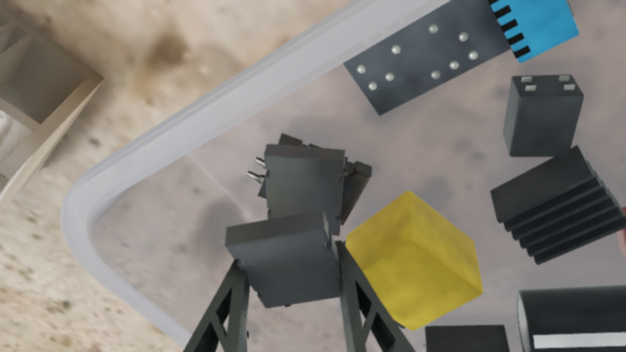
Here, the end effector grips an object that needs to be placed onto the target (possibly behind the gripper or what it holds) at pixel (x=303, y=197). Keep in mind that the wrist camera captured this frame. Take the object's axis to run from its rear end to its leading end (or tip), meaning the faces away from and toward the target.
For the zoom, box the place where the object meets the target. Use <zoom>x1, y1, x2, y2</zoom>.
<zoom>200, 20, 480, 300</zoom>
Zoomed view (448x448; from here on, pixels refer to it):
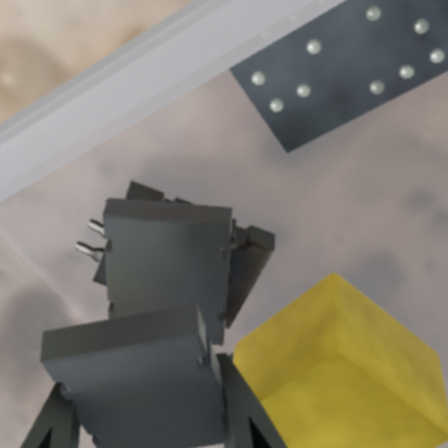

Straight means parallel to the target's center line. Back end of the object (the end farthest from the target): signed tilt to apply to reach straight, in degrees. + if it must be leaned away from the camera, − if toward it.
-8°

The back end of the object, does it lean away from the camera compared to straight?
Yes

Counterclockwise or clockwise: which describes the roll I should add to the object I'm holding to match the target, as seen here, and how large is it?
Clockwise, 14°.

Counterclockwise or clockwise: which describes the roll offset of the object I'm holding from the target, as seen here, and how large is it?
Counterclockwise, 14°.

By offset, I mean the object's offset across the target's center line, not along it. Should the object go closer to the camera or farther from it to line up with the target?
Farther

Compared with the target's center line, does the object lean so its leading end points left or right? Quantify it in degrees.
Left, 10°

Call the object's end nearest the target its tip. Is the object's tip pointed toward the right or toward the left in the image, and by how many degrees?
Toward the left, 10°

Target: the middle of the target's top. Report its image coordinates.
x=166, y=284

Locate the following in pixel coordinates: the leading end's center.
x=146, y=373

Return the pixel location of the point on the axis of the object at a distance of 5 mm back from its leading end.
x=147, y=405

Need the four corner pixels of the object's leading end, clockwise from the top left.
x=43, y=330, x=197, y=301, x=237, y=410, x=105, y=432

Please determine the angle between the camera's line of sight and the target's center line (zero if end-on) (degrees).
41°

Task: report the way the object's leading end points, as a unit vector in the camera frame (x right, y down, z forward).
[-0.04, -0.73, 0.68]

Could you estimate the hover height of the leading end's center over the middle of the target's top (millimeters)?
24.5 mm

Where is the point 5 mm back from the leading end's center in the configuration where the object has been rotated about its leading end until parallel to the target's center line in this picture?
x=141, y=401

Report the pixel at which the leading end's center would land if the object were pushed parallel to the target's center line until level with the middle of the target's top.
x=170, y=258
